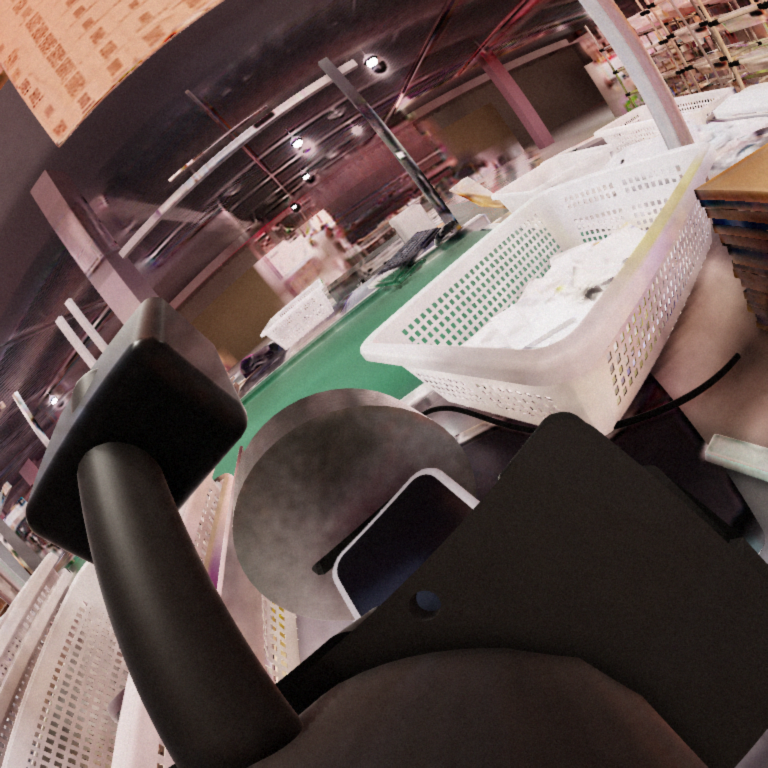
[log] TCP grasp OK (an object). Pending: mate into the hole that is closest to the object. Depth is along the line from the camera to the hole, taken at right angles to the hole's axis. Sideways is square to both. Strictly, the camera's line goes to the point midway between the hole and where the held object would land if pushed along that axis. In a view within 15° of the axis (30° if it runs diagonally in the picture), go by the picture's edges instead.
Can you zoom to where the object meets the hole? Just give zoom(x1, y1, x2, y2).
zoom(220, 320, 500, 600)
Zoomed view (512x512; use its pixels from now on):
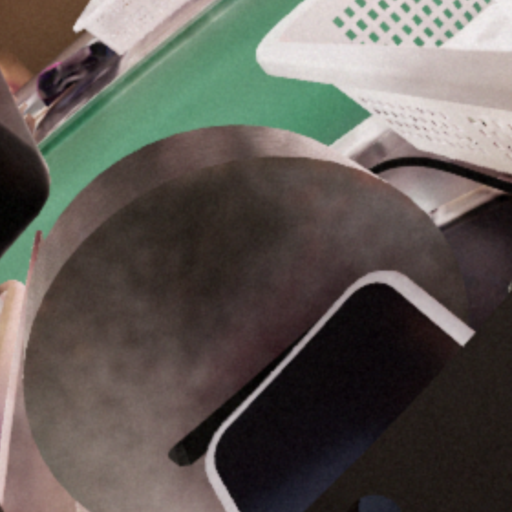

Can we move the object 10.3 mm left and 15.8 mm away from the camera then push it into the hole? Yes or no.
No. Swing the object's back end 4° left and 9° towards the camera, pivoting on its leading end. Turn it 6° clockwise, as seen from its back end. Then make that move, and slide it straight in.

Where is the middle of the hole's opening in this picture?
(264,385)

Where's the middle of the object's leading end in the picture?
(291,362)

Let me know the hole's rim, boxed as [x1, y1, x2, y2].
[169, 295, 362, 465]

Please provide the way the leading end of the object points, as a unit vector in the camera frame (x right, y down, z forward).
[-0.45, -0.29, 0.84]

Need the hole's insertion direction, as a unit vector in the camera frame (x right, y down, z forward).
[-0.33, -0.19, 0.92]

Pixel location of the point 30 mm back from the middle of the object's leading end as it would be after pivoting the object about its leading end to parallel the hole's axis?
(330,420)

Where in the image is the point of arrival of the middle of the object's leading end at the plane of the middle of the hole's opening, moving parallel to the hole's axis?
(272,333)
